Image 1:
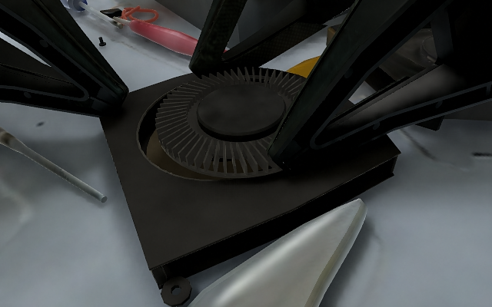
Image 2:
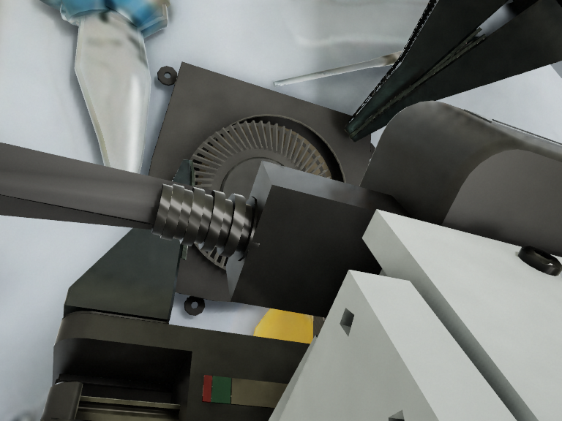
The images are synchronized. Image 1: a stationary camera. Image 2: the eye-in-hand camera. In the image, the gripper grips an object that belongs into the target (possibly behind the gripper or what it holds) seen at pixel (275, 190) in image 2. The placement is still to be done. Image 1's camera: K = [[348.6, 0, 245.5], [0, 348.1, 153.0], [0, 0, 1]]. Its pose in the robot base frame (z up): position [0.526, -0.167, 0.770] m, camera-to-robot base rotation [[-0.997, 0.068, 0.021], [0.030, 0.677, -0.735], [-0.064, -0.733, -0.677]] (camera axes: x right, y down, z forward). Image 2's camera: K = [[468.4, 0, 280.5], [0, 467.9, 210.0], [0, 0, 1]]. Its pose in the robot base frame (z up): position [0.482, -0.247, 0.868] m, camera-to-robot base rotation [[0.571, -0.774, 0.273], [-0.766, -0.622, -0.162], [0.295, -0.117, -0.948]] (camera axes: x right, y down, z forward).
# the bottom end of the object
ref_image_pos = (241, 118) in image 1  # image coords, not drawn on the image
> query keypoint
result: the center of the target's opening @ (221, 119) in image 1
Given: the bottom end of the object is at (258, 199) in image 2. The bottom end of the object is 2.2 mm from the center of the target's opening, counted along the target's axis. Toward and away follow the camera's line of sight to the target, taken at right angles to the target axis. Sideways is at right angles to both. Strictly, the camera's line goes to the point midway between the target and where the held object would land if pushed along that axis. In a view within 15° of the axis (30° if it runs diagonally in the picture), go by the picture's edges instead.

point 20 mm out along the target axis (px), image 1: (214, 70)
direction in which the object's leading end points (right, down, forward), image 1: [0.05, 0.75, 0.66]
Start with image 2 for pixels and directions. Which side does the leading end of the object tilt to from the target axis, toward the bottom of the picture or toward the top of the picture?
up
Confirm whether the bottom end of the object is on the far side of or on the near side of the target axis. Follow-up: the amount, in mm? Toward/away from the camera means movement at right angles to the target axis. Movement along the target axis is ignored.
8.3 mm to the near side
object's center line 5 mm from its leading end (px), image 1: (241, 106)
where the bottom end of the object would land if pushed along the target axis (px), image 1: (242, 123)
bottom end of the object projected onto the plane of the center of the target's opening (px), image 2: (256, 199)
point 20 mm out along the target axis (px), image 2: (291, 181)
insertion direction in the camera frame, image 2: [-0.30, 0.12, 0.95]
